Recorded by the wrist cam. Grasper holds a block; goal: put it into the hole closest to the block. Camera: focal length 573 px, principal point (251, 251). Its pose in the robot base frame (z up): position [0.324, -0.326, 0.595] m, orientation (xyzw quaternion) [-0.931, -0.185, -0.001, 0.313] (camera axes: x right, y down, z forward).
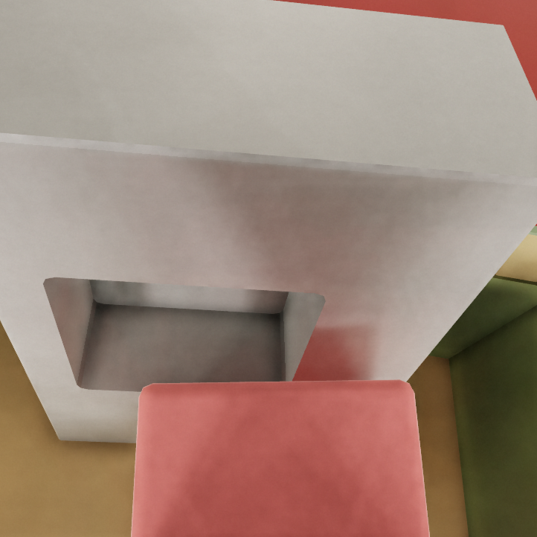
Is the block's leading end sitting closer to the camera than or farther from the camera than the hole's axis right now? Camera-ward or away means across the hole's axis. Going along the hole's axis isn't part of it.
farther
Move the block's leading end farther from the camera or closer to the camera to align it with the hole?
closer
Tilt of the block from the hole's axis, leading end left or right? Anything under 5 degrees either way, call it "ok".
ok
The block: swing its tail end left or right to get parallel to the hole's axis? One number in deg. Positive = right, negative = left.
-1.3
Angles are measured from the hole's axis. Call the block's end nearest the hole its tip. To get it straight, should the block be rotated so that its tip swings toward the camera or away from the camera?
Away from the camera
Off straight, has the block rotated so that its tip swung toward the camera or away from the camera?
Toward the camera
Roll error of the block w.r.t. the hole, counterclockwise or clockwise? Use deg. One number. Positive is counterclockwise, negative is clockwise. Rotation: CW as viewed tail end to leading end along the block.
8.2
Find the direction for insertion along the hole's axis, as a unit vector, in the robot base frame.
[-0.35, 0.94, 0.00]
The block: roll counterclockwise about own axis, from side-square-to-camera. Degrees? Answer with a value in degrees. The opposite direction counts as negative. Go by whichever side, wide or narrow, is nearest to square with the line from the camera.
-0.6
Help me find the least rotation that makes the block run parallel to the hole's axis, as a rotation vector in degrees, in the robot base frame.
[-14, -5, -2]
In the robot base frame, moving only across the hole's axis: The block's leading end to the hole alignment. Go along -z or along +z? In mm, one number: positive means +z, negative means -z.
8.4
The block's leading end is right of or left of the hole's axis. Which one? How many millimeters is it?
24.3 mm right
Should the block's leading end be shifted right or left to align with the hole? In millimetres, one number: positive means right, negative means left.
-24.3
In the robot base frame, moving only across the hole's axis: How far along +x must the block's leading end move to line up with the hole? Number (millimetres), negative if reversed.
-23.5
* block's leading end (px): (274, 394)
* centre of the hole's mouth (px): (185, 348)
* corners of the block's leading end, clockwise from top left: (140, 381), (412, 377), (368, 404), (179, 406)
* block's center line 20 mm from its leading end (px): (276, 473)
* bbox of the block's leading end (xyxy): [140, 377, 412, 406]
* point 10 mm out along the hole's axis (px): (182, 384)
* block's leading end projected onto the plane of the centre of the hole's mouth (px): (273, 366)
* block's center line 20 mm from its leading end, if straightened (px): (276, 471)
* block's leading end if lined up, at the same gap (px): (182, 377)
